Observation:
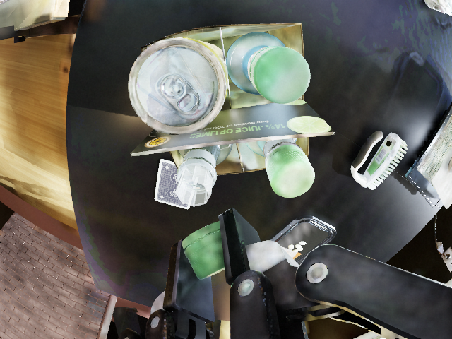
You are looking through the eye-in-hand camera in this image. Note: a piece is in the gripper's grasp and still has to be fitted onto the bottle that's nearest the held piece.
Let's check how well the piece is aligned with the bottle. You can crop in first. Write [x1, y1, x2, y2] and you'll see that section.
[140, 150, 290, 300]
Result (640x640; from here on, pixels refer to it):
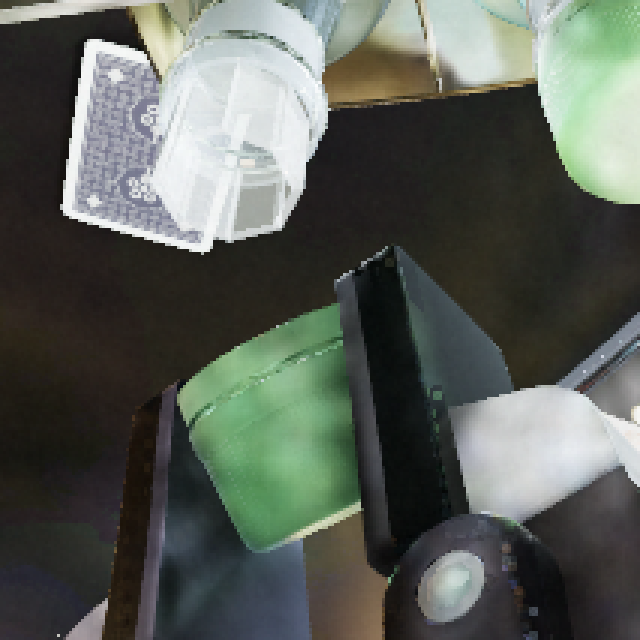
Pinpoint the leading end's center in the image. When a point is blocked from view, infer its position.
(281, 355)
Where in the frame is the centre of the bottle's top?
(226, 186)
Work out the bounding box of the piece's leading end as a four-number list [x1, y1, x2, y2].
[176, 297, 381, 406]
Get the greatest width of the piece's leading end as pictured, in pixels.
226 px
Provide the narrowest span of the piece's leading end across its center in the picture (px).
52 px
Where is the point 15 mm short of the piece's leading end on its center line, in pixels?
(343, 476)
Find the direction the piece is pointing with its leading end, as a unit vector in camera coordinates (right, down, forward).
[-0.46, -0.77, 0.44]
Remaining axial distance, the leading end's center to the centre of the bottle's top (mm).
28 mm
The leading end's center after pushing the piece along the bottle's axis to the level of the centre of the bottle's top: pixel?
(297, 190)
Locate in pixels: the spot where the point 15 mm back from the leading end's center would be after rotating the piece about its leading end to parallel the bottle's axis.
(270, 471)
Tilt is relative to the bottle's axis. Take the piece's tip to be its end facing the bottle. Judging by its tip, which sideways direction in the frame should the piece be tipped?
Right
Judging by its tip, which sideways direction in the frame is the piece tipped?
Left
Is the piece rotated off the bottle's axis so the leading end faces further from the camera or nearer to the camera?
nearer
